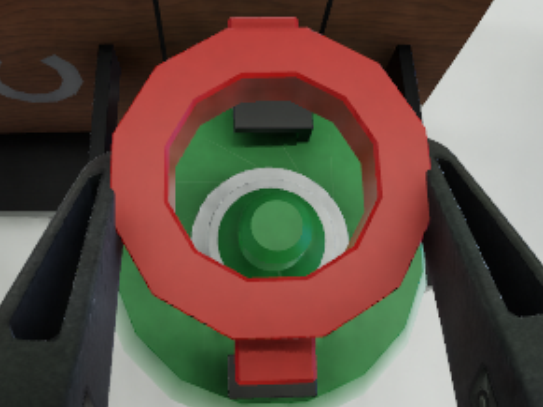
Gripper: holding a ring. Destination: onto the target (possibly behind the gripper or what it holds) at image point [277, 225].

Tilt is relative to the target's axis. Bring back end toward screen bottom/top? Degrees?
Toward screen top, 3.2°
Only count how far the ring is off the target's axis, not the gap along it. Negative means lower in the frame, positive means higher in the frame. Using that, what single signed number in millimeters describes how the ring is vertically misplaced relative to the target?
-1.4 mm
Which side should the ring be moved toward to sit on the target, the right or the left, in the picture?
right
